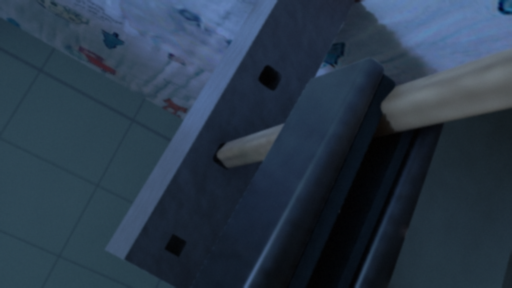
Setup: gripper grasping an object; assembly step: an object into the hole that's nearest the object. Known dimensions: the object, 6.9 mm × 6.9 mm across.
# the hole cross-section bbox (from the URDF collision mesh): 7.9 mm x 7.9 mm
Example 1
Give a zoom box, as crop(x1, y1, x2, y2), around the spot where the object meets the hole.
crop(170, 90, 270, 190)
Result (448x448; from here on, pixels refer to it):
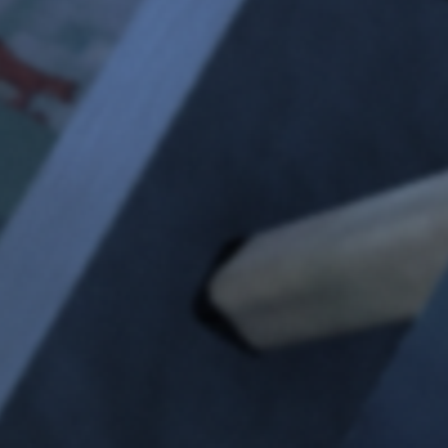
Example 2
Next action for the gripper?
Roll the object 15° counterclockwise, as seen from its rear end. Shift the object 3.6 mm away from the camera. Then push it straight in.
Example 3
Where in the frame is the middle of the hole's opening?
(250, 298)
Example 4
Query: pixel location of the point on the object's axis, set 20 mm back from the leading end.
(362, 264)
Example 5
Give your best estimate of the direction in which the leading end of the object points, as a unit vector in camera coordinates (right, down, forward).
[-0.41, 0.12, 0.91]
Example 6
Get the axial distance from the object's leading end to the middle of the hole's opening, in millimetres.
10.4
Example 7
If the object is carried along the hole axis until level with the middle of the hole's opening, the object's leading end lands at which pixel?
(208, 309)
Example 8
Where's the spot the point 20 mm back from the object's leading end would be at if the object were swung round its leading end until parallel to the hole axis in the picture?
(356, 261)
